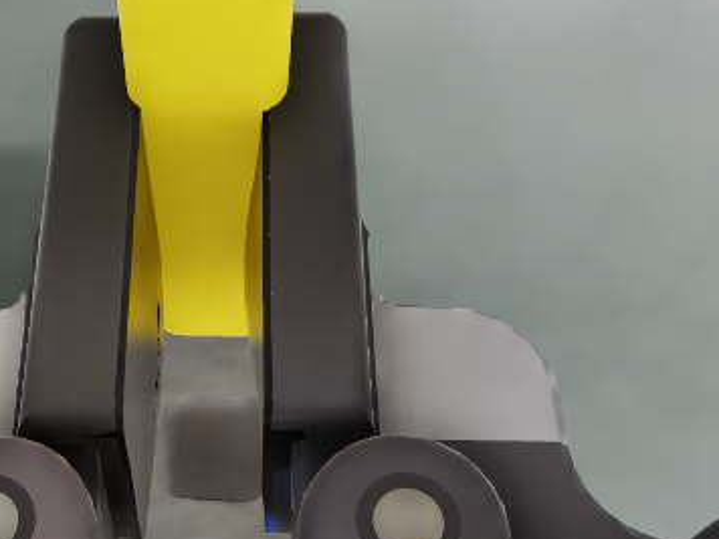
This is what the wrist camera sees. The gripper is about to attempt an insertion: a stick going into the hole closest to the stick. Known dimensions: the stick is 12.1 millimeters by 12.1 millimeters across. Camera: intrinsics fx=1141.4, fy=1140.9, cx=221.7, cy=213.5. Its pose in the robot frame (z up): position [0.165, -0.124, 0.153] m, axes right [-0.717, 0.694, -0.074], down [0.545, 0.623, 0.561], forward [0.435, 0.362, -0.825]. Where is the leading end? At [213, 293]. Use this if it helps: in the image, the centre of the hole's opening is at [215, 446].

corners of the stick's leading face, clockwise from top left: [161, 247], [267, 248], [267, 343], [156, 341]
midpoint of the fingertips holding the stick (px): [210, 94]
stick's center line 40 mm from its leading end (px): [207, 26]
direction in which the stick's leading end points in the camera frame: [0.00, 0.56, 0.83]
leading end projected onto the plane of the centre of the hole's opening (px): [215, 427]
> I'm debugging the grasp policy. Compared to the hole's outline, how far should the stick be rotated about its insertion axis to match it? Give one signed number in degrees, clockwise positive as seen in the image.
2.7°
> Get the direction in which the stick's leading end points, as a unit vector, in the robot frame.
[0.66, 0.65, -0.37]
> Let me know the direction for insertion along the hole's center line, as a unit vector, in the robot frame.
[0.68, 0.67, -0.31]
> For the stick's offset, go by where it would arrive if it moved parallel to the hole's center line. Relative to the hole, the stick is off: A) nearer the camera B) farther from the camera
B
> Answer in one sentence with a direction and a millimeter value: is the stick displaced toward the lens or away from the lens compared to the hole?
It is displaced 3 mm away from the lens.
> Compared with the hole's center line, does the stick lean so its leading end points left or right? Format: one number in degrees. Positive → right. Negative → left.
0.1
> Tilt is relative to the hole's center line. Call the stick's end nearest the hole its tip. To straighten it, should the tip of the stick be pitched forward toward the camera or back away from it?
The tip should be pitched forward toward the camera.
